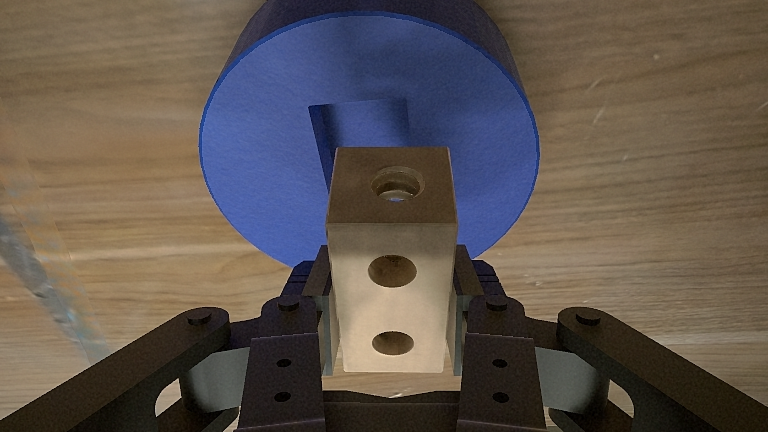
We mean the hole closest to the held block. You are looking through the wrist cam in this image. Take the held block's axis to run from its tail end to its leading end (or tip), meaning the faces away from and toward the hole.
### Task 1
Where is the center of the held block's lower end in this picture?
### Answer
(393, 229)
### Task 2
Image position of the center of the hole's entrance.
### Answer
(369, 178)
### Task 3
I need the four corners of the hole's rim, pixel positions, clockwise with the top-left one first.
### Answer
(307, 105), (406, 97), (419, 236), (339, 242)
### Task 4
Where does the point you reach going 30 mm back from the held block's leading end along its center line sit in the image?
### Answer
(392, 310)
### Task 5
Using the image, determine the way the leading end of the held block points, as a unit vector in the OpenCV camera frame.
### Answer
[0.02, -0.68, 0.74]
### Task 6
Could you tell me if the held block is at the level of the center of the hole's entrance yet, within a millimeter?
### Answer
No
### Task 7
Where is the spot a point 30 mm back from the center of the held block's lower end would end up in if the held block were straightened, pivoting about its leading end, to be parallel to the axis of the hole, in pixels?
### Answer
(392, 310)
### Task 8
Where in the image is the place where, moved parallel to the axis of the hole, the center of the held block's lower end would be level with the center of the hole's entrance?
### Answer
(393, 155)
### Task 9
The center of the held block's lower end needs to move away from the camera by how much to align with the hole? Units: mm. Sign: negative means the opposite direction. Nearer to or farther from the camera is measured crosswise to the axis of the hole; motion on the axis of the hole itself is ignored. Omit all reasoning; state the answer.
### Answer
10
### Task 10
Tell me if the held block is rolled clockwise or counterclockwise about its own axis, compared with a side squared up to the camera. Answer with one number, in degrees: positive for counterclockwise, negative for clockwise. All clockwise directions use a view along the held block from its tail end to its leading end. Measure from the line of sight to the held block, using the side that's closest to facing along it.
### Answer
1
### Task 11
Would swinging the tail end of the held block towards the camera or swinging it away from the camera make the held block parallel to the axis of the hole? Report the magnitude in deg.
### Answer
0°
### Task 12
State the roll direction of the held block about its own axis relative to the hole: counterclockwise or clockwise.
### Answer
Clockwise
